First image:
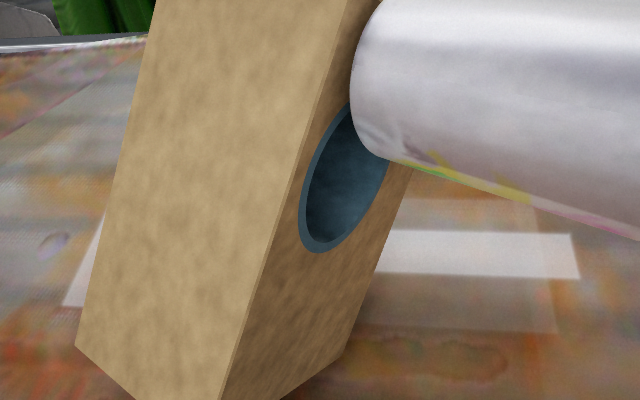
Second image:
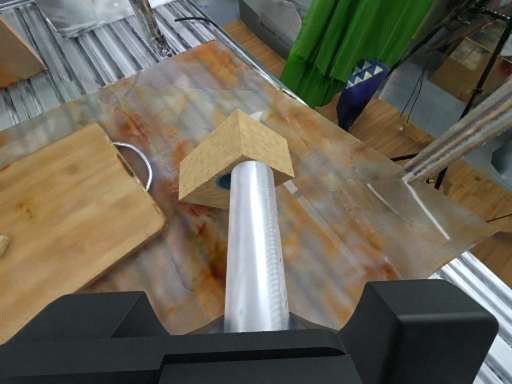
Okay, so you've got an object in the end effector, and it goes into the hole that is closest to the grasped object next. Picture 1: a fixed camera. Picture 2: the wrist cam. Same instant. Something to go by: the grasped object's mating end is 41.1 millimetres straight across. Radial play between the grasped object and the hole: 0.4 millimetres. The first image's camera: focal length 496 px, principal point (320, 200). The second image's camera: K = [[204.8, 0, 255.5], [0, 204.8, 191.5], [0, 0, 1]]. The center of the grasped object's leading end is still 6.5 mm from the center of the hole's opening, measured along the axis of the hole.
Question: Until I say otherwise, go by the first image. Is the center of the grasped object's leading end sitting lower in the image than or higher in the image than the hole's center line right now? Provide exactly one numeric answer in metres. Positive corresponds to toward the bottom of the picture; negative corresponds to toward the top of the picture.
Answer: -0.028

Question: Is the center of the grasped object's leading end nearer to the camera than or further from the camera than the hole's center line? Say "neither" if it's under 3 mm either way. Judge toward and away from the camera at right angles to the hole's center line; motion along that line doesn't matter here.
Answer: nearer

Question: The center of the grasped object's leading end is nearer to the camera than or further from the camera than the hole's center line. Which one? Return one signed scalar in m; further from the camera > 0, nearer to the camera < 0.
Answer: -0.008

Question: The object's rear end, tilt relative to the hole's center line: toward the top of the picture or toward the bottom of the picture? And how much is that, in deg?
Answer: up, 4°

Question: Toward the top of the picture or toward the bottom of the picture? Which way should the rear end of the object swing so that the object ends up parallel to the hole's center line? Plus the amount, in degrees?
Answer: down, 4°

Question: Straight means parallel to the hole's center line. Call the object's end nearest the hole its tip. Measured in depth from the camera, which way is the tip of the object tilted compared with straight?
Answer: Away from the camera

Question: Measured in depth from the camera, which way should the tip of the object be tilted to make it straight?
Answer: Toward the camera
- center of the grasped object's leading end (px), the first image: (402, 75)
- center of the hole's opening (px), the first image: (352, 172)
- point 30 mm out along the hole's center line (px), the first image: (455, 217)
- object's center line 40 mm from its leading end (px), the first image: (573, 106)
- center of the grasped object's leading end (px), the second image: (252, 174)
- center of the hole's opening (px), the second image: (237, 181)
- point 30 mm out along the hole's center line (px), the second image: (240, 207)
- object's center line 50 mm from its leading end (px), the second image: (253, 219)
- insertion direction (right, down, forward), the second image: [-0.12, -0.91, 0.40]
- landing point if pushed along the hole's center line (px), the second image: (251, 169)
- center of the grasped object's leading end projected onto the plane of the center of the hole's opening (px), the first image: (379, 67)

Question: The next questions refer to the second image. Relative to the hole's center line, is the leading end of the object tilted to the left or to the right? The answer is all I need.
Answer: right

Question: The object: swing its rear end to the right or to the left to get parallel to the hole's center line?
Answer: right
